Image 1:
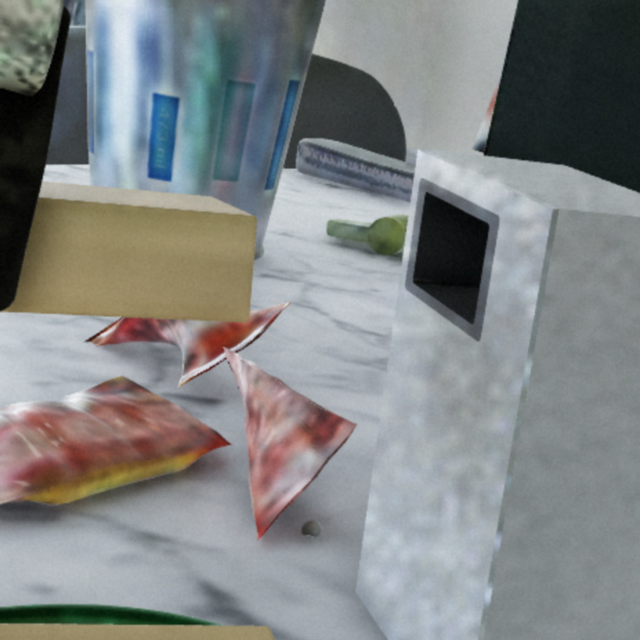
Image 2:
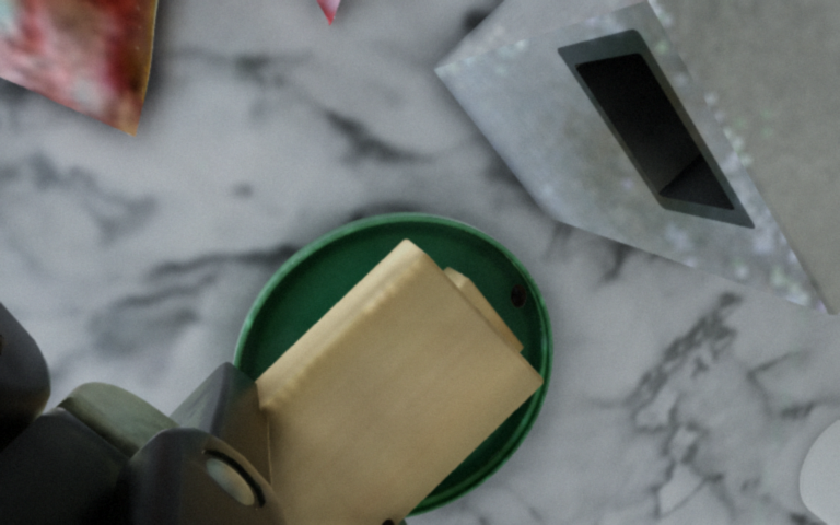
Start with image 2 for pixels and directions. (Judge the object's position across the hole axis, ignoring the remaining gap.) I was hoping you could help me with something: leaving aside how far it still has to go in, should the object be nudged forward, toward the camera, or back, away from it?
forward
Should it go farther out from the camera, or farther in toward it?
Farther in toward the camera, 2.8 mm.
